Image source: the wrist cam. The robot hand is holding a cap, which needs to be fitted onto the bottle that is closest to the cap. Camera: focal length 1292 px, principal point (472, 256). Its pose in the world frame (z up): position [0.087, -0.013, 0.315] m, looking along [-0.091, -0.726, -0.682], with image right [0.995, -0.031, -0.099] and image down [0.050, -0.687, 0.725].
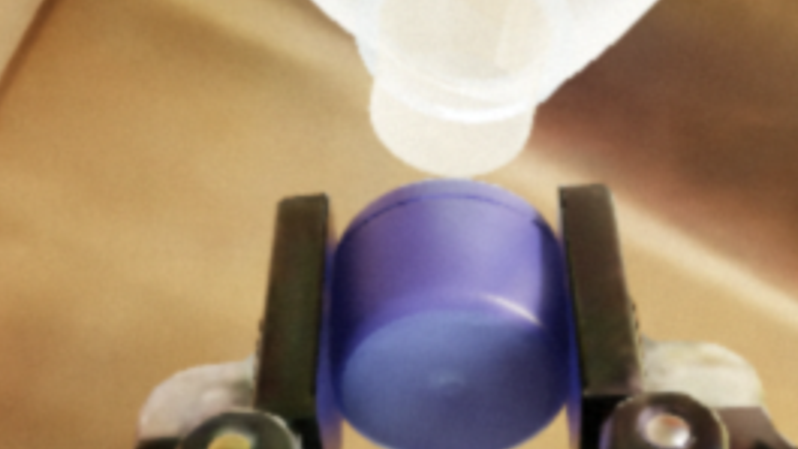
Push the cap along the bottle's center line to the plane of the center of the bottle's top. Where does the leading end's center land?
(469, 128)
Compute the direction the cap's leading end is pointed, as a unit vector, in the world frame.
[-0.13, -0.11, -0.99]
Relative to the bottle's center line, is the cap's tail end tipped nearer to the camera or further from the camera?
Nearer
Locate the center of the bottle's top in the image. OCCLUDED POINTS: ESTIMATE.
(450, 116)
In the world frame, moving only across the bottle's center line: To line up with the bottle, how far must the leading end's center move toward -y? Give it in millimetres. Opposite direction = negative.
-2.0
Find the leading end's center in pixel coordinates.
(448, 265)
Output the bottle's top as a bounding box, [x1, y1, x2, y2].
[371, 51, 530, 176]
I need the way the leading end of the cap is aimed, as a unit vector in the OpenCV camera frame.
[-0.03, -0.65, 0.76]
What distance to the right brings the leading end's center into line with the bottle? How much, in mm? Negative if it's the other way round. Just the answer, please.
-2.9
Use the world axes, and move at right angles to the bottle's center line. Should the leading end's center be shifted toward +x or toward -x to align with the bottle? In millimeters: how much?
-x, 2.6 mm
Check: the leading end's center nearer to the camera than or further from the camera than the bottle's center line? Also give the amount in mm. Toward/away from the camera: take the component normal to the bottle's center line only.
Further, 1.5 mm
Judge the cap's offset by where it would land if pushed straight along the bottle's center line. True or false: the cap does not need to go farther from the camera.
True
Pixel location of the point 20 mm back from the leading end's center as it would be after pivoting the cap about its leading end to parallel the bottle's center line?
(429, 389)
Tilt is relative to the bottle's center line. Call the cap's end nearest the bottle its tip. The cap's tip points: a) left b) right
a
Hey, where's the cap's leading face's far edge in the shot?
(436, 346)
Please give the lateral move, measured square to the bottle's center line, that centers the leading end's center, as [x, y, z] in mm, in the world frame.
[-2.6, 2.0, 0.0]
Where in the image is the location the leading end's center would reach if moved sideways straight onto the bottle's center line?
(427, 253)
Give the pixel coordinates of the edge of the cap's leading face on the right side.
(560, 274)
